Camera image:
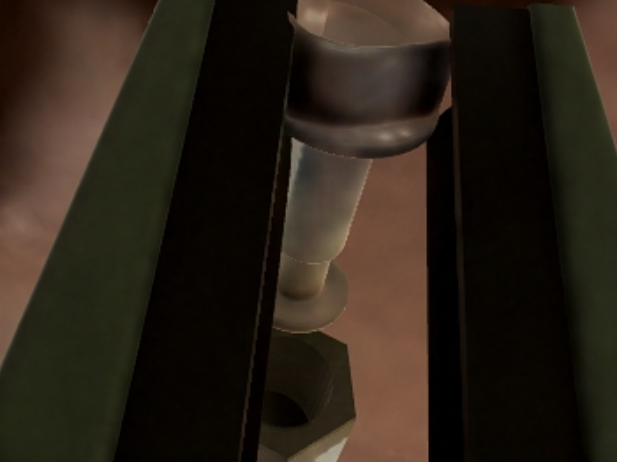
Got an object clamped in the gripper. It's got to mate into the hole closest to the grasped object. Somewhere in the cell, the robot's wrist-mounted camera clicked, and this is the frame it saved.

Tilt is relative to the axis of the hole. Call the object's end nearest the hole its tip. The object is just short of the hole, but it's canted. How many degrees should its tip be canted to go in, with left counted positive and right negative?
+2°
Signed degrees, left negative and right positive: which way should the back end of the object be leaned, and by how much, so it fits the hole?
+2°
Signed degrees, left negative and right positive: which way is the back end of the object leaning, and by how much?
-2°
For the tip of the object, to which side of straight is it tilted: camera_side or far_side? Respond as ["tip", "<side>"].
["tip", "camera_side"]
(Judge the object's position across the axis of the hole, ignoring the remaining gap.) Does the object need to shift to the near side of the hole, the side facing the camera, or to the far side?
far
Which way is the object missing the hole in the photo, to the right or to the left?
It's missing it to the left.
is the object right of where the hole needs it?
no
